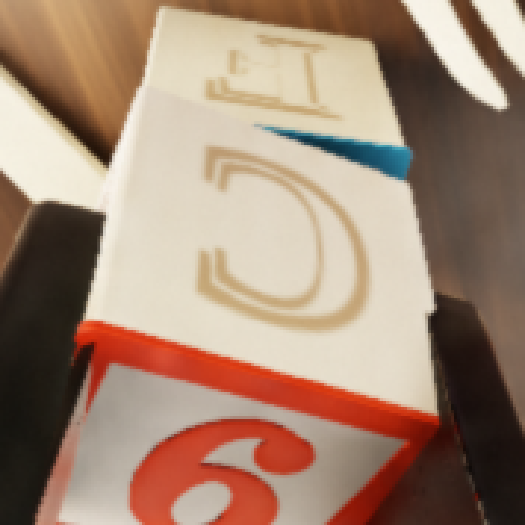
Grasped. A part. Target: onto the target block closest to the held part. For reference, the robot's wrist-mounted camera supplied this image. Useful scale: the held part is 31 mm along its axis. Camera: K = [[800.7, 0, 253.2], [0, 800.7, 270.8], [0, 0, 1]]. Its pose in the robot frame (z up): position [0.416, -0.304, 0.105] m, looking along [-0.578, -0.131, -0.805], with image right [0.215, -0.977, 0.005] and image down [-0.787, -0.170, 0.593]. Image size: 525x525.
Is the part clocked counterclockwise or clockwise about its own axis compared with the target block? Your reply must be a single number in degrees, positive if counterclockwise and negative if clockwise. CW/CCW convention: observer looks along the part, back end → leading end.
-13
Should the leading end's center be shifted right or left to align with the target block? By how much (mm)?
Right, 3 mm
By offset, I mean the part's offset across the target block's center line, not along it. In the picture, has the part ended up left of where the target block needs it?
Yes
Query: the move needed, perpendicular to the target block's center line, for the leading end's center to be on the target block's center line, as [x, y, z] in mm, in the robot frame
[-1.6, -3.2, 0.0]
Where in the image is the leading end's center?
(227, 237)
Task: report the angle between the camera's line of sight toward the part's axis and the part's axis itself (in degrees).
41°
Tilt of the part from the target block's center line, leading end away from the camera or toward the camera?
Toward
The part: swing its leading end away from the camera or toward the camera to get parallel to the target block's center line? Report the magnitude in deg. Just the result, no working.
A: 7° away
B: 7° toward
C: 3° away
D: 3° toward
A
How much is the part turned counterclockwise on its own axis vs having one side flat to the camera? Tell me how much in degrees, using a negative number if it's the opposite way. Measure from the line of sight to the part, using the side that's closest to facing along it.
-17
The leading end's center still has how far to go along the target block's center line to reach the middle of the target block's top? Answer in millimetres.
2 mm
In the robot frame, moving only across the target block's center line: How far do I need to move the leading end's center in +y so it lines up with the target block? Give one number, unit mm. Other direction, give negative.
-3
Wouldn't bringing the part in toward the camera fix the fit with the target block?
No
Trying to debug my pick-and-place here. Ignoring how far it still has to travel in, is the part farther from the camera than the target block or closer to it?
Closer
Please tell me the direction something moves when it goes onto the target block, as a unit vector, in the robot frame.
[0.00, 0.00, -1.00]
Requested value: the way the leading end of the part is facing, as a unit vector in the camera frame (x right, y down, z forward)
[0.04, -0.69, 0.73]
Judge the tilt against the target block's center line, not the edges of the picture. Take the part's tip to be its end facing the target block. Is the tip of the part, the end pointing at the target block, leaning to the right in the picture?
Yes
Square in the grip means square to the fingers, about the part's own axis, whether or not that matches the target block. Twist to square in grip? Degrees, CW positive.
-6°
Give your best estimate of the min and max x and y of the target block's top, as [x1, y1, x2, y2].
[113, 107, 415, 351]
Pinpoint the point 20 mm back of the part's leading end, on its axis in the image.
(213, 383)
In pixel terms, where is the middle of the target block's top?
(252, 242)
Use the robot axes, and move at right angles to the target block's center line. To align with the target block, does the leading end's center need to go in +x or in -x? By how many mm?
-x, 2 mm
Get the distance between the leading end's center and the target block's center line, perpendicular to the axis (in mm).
4 mm
